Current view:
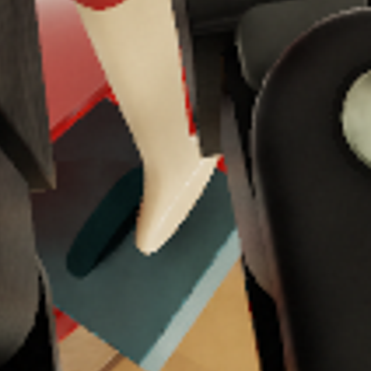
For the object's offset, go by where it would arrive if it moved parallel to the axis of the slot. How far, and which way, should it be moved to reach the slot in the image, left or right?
19.5 mm left
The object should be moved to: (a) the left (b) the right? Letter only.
a
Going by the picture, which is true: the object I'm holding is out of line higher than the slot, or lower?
lower
